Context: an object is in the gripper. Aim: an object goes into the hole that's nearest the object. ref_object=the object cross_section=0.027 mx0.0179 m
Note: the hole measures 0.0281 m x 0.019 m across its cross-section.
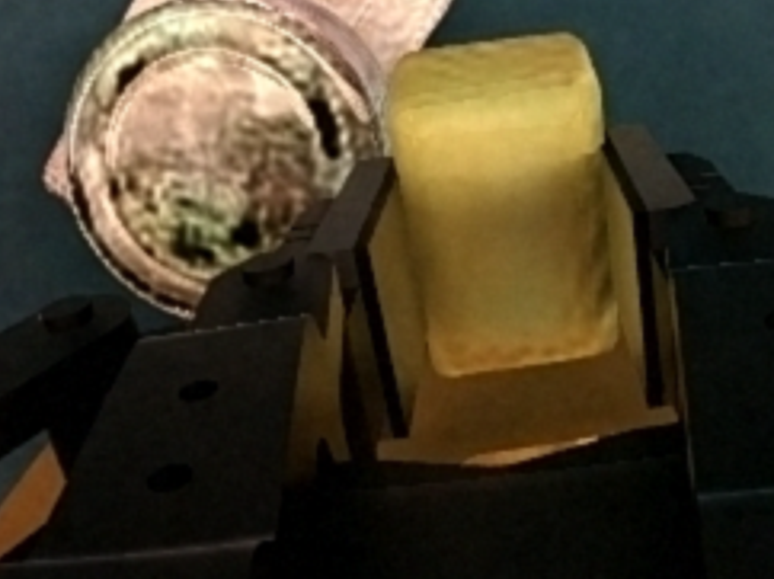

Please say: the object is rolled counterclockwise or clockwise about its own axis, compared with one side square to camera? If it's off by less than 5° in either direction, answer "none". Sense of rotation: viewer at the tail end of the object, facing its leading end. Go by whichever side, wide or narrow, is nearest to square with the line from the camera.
none
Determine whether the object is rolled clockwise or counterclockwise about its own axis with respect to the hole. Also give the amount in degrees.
1° clockwise
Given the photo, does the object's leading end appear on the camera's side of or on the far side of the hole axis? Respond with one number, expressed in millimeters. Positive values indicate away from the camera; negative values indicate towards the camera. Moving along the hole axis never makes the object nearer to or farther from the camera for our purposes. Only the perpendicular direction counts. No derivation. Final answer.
+11.8
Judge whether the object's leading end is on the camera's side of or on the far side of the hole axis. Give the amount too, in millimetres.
11.8 mm to the far side
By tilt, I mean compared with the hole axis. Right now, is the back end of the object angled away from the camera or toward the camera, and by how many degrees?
Toward the camera, 10 degrees
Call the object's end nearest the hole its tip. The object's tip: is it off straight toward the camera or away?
Away, by 10°.
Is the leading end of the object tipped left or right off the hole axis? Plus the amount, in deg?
0°
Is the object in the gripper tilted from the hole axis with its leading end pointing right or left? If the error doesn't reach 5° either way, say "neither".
neither
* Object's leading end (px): (527, 343)
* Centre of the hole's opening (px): (550, 480)
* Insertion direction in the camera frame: [0.14, 0.96, 0.23]
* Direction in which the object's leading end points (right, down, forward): [0.12, 0.91, 0.39]
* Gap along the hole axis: 16.0 mm
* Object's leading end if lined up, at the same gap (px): (535, 380)
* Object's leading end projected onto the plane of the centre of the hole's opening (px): (542, 437)
